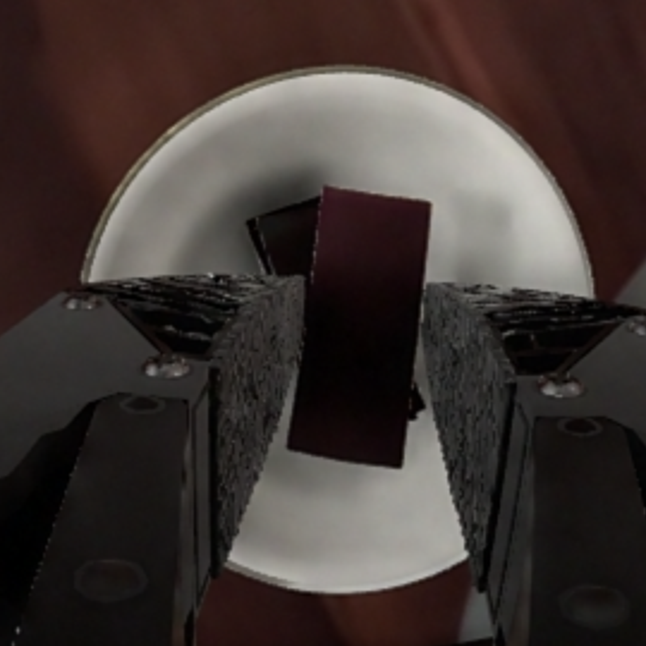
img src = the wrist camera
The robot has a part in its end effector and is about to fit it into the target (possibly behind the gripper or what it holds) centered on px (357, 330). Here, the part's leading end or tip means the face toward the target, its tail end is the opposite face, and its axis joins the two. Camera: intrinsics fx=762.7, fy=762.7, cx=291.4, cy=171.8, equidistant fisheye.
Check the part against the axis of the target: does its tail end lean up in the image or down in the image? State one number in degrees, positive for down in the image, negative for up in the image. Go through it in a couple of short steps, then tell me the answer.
Leading end at x=362, y=326
10 mm back along its center line: x=362, y=322
If it were straight, that would be at x=376, y=327
The difference has a component of 5.2 px up in the image
At about 5.63 px/mm, that's 5.2 / 5.63 = 0.9 mm
Its tail end leans asin(0.9 / 10) = 5° that way, so its leading end points down in the image
Answer: -5

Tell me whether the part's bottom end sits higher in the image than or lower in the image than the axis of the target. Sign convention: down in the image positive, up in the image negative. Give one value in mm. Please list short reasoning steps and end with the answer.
Leading end at x=362, y=326, target at x=357, y=330
Gap along the axis ≈ 8.0 mm
Pushed straight in, it lands at x=352, y=325
Its miss has a component of 5.0 px up in the image
Scale that way ≈ 4.98 px/mm
Offset = 5.0 / 4.98 = 1.0 mm
Answer: -1.0

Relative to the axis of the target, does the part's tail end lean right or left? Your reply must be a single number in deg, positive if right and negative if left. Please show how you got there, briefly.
Leading end at x=362, y=326
10 mm back along its center line: x=362, y=322
If it were straight, that would be at x=376, y=327
The difference has a component of 12.9 px left
At about 5.47 px/mm, that's 12.9 / 5.47 = 2.4 mm
Its tail end leans asin(2.4 / 10) = 14° that way, so its leading end points right
Answer: -14

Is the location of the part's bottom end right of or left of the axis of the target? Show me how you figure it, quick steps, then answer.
Leading end at x=362, y=326, target at x=357, y=330
Gap along the axis ≈ 8.0 mm
Pushed straight in, it lands at x=352, y=325
Its miss has a component of 4.8 px left
Scale that way ≈ 4.86 px/mm
Offset = 4.8 / 4.86 = 1.0 mm
Answer: left

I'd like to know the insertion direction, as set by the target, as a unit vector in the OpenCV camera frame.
[-0.16, 0.17, 0.97]

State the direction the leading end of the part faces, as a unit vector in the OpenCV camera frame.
[0.08, 0.26, 0.96]
